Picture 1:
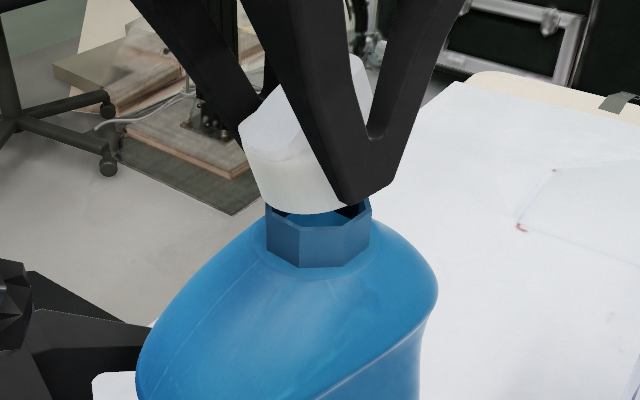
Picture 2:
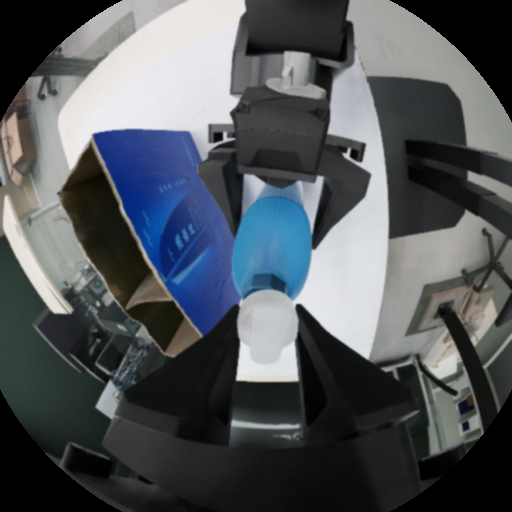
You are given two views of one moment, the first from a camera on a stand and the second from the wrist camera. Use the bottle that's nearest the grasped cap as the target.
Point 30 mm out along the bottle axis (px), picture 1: (322, 82)
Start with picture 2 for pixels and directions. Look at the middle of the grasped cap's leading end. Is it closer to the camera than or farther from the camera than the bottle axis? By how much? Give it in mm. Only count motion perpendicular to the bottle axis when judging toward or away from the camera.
Farther, 3.6 mm
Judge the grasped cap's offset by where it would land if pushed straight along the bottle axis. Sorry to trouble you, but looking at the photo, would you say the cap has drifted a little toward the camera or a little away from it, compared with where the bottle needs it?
away
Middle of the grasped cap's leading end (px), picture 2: (267, 314)
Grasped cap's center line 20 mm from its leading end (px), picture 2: (267, 337)
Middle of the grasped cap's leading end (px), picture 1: (323, 171)
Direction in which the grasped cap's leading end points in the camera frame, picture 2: [0.04, -0.31, 0.95]
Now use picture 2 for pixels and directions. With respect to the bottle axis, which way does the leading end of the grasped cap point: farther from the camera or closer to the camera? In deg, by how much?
Farther, 15°
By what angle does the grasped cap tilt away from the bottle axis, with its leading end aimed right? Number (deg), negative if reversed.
-5
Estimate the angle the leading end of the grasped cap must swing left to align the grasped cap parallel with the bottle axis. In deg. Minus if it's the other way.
-5
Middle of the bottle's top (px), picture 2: (263, 302)
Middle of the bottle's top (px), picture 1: (317, 199)
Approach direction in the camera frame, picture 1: [-0.04, 0.83, 0.55]
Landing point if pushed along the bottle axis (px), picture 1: (322, 189)
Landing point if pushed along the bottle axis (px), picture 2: (268, 307)
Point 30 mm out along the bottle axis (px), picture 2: (255, 347)
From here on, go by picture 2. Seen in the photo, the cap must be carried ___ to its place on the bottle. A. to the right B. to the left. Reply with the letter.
B
